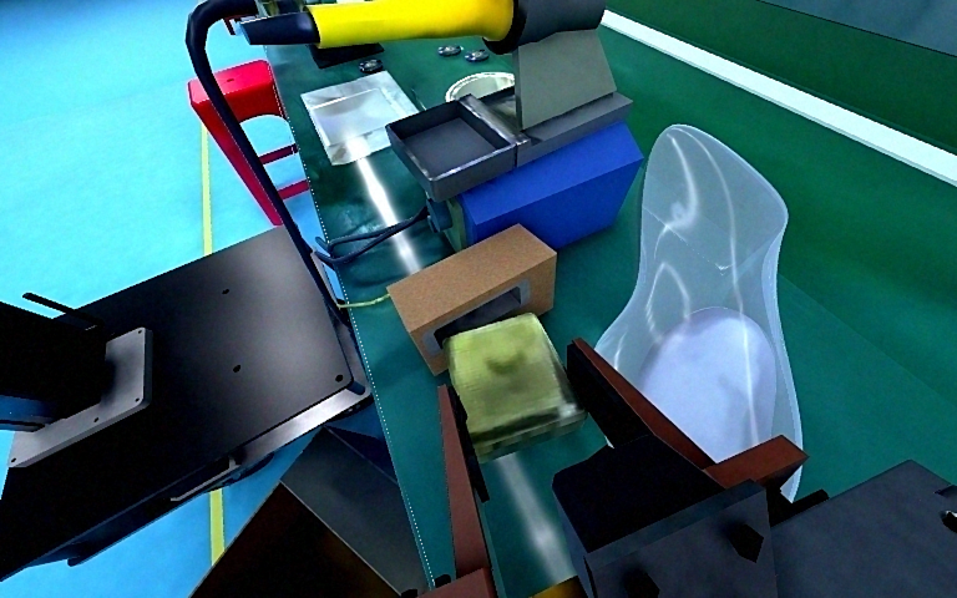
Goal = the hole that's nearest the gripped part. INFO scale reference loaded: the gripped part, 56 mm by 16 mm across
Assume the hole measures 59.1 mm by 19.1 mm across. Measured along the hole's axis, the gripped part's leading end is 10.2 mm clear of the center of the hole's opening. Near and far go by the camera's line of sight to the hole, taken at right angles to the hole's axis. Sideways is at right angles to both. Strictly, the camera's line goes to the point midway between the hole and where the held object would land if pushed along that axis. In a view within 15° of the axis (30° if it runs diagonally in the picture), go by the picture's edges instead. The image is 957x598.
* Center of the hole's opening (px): (480, 317)
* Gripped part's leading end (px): (489, 330)
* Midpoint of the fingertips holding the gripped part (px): (515, 382)
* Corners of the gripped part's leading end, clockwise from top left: (442, 336), (531, 309), (531, 325), (447, 351)
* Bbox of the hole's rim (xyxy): [432, 284, 521, 349]
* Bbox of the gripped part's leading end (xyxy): [442, 309, 531, 351]
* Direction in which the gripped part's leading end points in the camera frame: [-0.28, -0.69, 0.67]
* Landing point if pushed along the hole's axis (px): (480, 319)
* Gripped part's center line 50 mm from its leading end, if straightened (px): (541, 401)
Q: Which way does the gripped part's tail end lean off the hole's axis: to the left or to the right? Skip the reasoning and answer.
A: Left
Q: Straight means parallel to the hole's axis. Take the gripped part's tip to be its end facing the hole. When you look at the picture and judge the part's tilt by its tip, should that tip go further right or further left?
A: The tip should go further left.
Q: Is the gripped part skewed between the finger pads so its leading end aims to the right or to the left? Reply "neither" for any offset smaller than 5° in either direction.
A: neither
